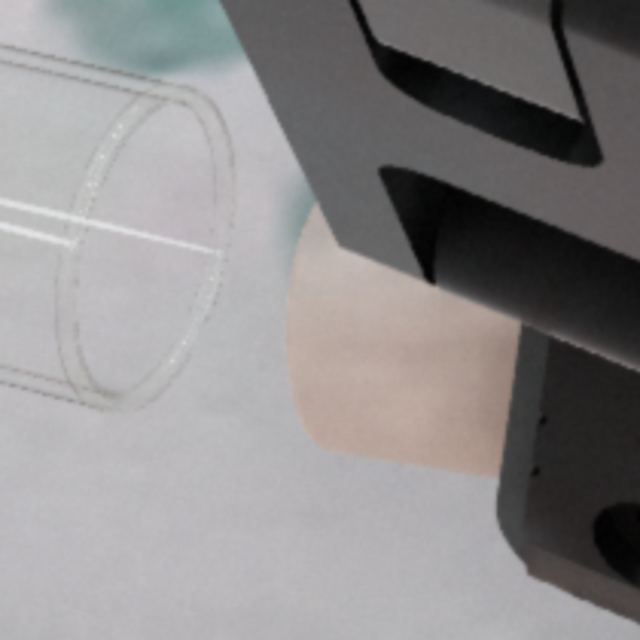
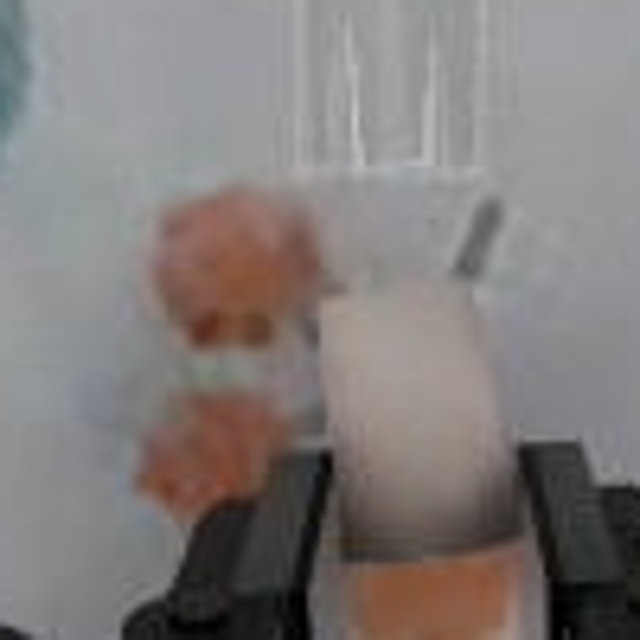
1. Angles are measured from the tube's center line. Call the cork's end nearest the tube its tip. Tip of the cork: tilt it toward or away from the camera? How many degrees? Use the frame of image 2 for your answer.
Toward, 4.4°

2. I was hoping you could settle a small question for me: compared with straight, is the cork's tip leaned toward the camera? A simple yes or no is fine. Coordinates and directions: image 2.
No

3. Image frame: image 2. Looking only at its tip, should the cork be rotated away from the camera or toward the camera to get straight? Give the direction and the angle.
Toward the camera, 4.4°

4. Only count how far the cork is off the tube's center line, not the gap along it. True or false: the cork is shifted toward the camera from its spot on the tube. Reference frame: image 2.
False

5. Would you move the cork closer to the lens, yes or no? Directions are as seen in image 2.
Yes

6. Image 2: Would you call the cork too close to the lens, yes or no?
No

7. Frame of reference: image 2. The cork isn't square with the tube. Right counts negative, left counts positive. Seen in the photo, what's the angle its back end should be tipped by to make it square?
8.1°
